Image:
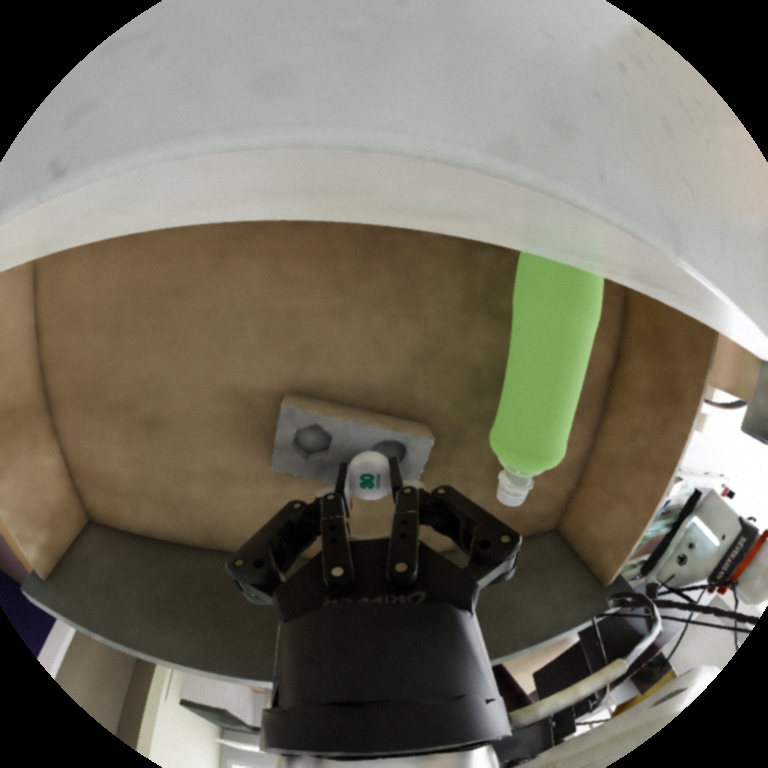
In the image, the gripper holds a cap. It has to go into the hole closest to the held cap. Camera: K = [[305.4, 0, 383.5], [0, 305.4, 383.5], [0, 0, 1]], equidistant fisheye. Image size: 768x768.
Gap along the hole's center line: 8.7 mm
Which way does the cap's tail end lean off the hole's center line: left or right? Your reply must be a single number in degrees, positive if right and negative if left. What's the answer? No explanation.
-3.6
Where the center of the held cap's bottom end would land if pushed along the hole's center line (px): x=368, y=464
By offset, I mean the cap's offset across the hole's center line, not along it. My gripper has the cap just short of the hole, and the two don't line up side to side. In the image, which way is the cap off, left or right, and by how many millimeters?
Left, 14.0 mm
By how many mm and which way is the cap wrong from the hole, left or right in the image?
14.0 mm left
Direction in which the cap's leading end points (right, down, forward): [-0.06, -0.18, 0.98]
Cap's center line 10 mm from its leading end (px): x=370, y=477
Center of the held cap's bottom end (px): x=370, y=470
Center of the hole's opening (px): x=387, y=458
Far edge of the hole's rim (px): x=391, y=475
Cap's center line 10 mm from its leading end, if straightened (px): x=371, y=478
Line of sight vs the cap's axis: 26.8°
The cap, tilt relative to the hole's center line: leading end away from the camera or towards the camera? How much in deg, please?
8.3° away
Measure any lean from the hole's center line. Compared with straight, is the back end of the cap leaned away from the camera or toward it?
Toward the camera
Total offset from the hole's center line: 14.0 mm
